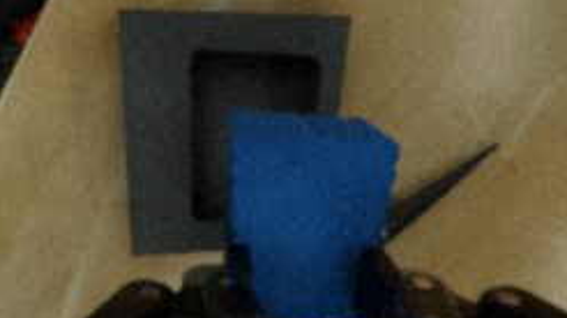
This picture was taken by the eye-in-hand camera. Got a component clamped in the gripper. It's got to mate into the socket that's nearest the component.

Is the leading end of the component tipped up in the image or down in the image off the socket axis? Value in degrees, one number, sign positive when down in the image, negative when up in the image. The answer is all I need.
0
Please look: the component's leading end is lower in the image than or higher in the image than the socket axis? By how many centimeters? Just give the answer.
1.48 cm lower
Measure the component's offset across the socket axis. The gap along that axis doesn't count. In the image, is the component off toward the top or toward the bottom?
Bottom
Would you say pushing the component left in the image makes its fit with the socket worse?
No
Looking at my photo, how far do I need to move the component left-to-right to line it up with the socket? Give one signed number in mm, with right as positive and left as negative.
-6.5 mm
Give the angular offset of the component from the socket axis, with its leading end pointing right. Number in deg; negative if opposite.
10
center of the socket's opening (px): [253, 140]
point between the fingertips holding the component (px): [292, 247]
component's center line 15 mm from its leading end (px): [297, 217]
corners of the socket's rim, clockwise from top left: [190, 49], [323, 51], [305, 216], [190, 222]
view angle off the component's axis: 23°
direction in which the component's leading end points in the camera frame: [-0.01, -0.41, 0.91]
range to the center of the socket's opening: 18.6 cm
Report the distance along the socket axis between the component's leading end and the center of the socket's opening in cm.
Hard to tell from this far: probably 1.50 to 3.40 cm. A closer look would help.
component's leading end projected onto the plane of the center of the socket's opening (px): [267, 176]
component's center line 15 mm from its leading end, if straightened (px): [305, 217]
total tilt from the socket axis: 10°
